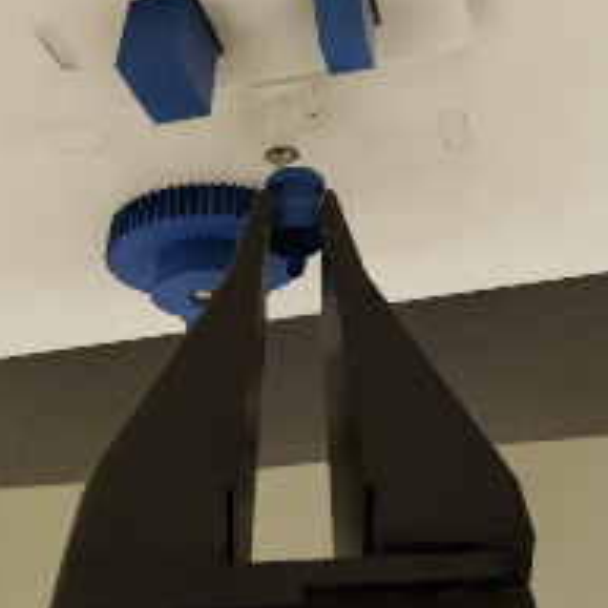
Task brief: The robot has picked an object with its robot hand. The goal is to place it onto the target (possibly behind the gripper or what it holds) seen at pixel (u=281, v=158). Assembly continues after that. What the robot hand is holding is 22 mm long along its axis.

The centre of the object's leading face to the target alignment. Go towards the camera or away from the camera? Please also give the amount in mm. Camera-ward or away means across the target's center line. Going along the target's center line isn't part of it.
2 mm towards
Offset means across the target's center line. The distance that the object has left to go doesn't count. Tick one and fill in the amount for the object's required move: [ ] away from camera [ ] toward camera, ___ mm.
Toward camera, 2 mm
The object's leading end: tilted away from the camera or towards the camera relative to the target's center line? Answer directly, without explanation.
Away
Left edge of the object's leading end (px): [264, 184]
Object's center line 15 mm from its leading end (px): [294, 243]
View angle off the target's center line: 60°
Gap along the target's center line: 5 mm
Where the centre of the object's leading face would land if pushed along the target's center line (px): [295, 162]
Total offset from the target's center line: 4 mm
